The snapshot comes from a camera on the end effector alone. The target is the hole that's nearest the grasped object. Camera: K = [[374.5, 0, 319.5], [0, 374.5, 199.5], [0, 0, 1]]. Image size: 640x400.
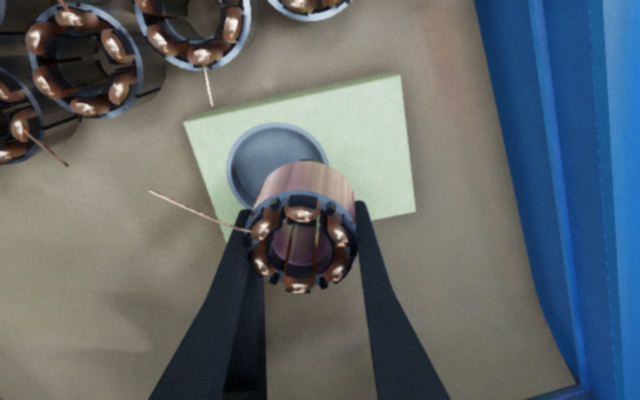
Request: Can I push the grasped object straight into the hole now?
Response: Not yet. Tilt the grasped object's tail end 4 degrees right and 5 degrees towards the camera, pivoting on its leading end. Move the grasped object 13.1 mm left and 4.3 mm towards the camera. Then slide it straight in.
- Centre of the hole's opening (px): [278, 173]
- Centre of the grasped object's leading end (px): [308, 200]
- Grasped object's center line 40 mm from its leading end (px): [297, 264]
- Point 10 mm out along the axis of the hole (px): [276, 182]
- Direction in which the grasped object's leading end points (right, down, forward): [0.05, -0.48, 0.88]
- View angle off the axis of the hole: 21 degrees
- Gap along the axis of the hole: 14.6 mm
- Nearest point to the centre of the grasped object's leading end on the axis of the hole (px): [275, 186]
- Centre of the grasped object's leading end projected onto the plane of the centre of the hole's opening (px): [308, 186]
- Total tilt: 6 degrees
